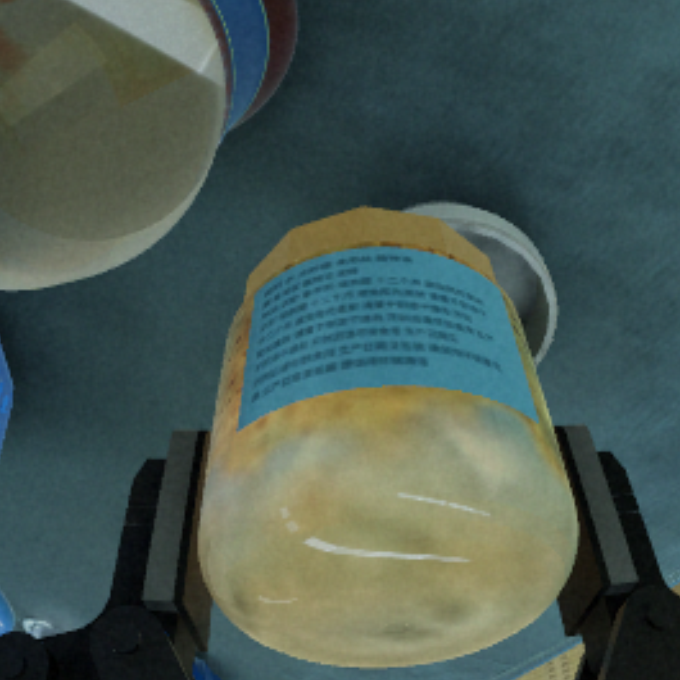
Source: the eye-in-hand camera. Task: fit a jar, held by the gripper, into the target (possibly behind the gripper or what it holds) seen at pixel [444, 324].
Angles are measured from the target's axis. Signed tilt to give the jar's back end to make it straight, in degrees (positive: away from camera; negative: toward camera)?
-7°
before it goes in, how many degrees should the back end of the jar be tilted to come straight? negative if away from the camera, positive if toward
+7°
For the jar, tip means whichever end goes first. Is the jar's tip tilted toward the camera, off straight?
Yes.
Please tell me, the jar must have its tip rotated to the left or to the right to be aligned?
To the right.
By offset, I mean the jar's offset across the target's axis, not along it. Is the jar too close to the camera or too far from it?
Too close
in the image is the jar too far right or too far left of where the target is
too far left
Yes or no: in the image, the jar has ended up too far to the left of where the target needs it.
Yes
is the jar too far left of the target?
yes
